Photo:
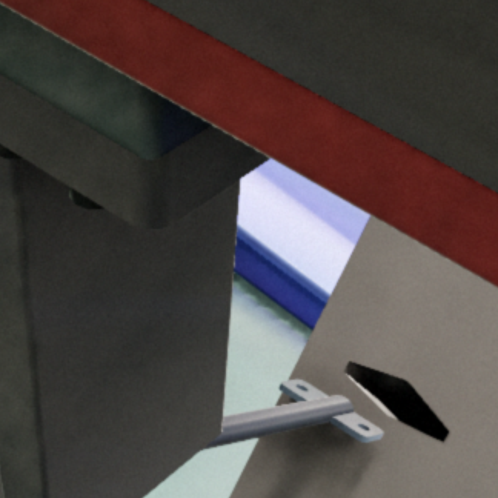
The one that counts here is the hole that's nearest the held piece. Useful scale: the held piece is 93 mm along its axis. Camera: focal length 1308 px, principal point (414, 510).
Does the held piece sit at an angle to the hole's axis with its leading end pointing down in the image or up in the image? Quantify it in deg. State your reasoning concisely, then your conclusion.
Leading end at (342, 406)
30 mm back along its center line: (245, 426)
If it were straight, that would be at (290, 369)
The difference has a component of 51.9 px down in the image
At about 6.75 px/mm, that's 51.9 / 6.75 = 7.7 mm
Its tail end leans asin(7.7 / 30) = 15° that way, so its leading end points up in the image
Final answer: Up, 15°

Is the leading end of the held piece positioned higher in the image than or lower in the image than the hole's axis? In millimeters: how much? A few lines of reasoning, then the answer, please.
Leading end at (342, 406), hole at (397, 398)
Gap along the axis ≈ 2.4 mm
Pushed straight in, it lands at (345, 408)
Its miss has a component of 8.7 px down in the image
Scale that way ≈ 5.85 px/mm
Offset = 8.7 / 5.85 = 1.5 mm
Final answer: Lower, 1.5 mm

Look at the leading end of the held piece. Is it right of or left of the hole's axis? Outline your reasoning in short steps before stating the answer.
Leading end at (342, 406), hole at (397, 398)
Gap along the axis ≈ 2.4 mm
Pushed straight in, it lands at (345, 408)
Its miss has a component of 51.4 px left
Scale that way ≈ 5.78 px/mm
Offset = 51.4 / 5.78 = 8.9 mm
Final answer: Left

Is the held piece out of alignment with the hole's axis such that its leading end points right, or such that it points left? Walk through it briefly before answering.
Leading end at (342, 406)
30 mm back along its center line: (245, 426)
If it were straight, that would be at (290, 369)
The difference has a component of 48.1 px left
At about 6.56 px/mm, that's 48.1 / 6.56 = 7.3 mm
Its tail end leans asin(7.3 / 30) = 14° that way, so its leading end points right
Final answer: Right
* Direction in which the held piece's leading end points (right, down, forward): [0.42, -0.17, 0.89]
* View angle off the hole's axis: 16°
